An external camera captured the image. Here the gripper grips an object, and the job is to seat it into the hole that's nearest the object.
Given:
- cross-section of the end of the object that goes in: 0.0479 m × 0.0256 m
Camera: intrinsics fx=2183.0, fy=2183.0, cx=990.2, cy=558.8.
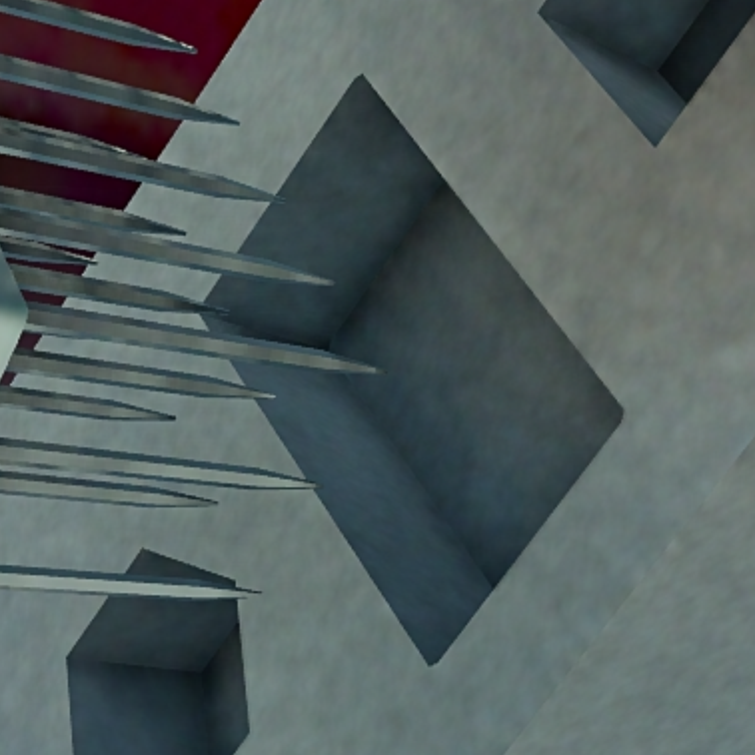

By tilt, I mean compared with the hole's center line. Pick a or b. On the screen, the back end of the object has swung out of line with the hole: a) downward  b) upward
a
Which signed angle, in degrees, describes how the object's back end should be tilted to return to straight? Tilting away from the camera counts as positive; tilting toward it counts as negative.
-8°
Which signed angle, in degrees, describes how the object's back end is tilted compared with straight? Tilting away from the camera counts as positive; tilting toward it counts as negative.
+8°
